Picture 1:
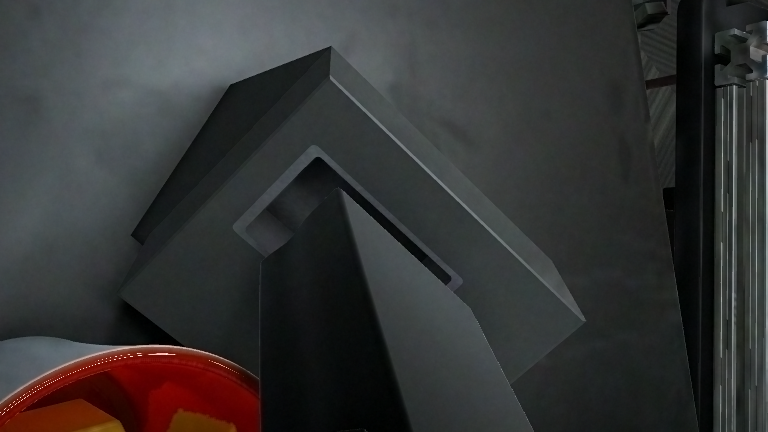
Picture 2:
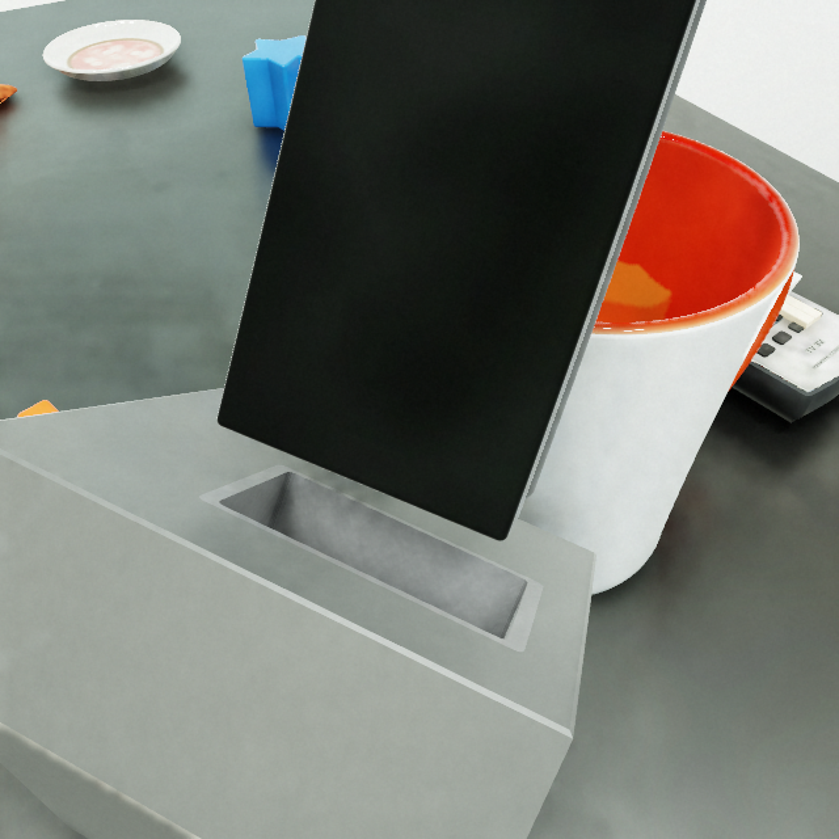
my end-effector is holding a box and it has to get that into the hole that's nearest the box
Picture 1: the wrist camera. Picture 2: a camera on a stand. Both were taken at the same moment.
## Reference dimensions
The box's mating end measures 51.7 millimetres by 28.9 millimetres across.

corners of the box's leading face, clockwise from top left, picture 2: (211, 427), (289, 401), (533, 496), (503, 546)
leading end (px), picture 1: (368, 286)
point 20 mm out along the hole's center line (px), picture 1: (350, 288)
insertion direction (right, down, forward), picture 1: [-0.05, -0.37, 0.93]
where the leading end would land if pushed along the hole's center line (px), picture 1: (366, 263)
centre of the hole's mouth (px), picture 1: (350, 255)
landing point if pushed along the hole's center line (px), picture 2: (355, 534)
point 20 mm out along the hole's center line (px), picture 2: (422, 442)
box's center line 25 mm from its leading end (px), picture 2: (422, 327)
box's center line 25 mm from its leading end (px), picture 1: (381, 332)
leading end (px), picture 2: (381, 463)
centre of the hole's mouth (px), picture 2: (383, 544)
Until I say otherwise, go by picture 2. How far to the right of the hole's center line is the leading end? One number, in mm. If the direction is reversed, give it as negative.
-5.3
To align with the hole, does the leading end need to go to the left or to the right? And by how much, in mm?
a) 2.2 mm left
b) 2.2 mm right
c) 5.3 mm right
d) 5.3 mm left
c
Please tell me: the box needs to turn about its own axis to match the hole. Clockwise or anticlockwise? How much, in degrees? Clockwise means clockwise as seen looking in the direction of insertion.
anticlockwise, 1°
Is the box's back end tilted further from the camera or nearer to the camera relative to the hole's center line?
nearer
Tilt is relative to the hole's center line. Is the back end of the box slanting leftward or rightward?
It slants leftward.
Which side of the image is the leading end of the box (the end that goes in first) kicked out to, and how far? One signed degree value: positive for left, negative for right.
-4°
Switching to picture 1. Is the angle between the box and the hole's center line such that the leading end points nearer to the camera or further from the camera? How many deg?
further, 1°
